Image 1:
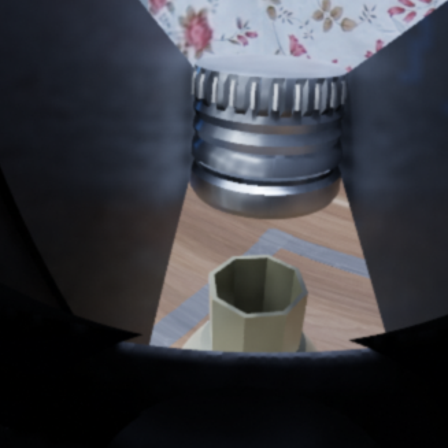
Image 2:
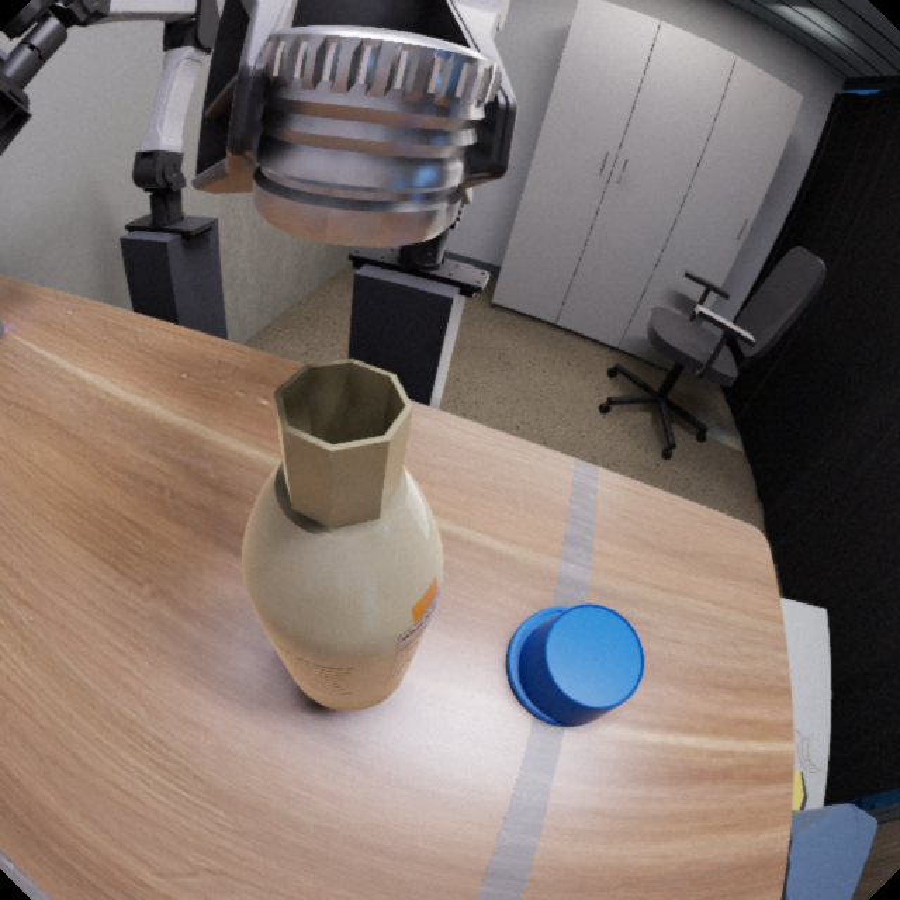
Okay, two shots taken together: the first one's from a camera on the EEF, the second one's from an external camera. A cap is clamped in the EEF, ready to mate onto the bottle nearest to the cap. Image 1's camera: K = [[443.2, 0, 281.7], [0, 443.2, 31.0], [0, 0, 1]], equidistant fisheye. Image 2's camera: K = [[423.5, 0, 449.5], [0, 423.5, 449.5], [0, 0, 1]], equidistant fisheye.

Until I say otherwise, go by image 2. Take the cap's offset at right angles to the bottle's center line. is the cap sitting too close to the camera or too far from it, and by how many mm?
too far from the camera, 7.2 mm

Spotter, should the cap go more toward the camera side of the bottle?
Yes

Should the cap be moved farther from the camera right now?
No

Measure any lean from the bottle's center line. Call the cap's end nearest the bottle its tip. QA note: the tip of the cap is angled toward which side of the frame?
Left

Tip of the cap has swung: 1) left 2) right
1

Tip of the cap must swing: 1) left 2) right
2

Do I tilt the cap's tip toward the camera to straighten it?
Yes.

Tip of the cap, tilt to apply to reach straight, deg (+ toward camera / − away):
7.0°
